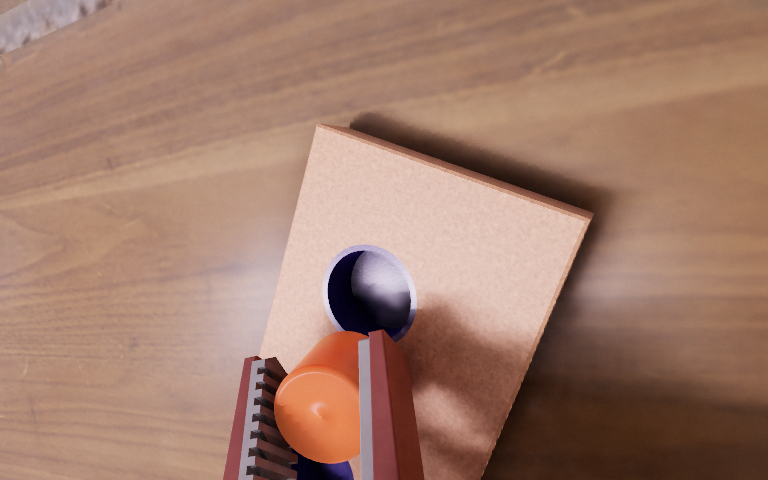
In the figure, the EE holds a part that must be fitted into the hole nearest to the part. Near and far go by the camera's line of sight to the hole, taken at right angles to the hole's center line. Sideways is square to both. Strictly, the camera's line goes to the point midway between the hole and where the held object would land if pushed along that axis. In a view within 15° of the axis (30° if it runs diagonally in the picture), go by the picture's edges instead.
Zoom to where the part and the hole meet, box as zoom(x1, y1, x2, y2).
zoom(210, 90, 600, 480)
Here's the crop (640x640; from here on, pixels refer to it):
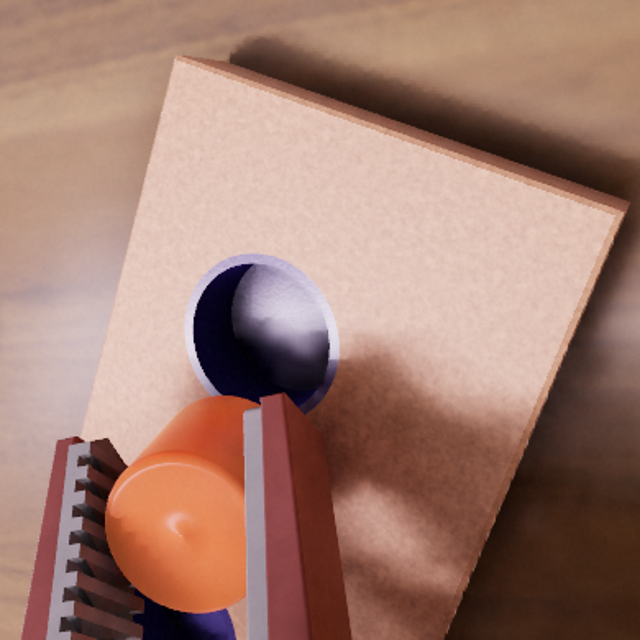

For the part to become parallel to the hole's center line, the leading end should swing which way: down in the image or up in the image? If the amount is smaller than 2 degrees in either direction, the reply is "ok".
down

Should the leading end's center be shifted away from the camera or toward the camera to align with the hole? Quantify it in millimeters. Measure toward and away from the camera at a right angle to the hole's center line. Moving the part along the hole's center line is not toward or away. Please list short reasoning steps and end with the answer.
Leading end at [230, 467], hole at [258, 339]
Gap along the axis ≈ 5.1 mm
Pushed straight in, it lands at [243, 456]
Its miss has a component of 73.8 px away from the camera
Scale that way ≈ 4.58 px/mm
Offset = 73.8 / 4.58 = 16.1 mm
Final answer: 16.1 mm toward

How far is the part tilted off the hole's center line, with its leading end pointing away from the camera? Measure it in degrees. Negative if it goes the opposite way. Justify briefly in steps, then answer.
Leading end at [230, 467]
20 mm back along its center line: [193, 521]
If it were straight, that would be at [168, 513]
The difference has a component of 15.6 px toward the camera
At about 4.91 px/mm, that's 15.6 / 4.91 = 3.2 mm
Its tail end leans asin(3.2 / 20) = 9° that way, so its leading end points away from the camera
Final answer: 9

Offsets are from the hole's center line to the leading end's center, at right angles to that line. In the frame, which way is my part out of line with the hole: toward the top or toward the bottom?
bottom

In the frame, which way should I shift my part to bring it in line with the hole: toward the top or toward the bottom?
top
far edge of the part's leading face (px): [174, 503]
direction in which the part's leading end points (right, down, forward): [0.22, -0.17, 0.96]
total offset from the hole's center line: 23.1 mm
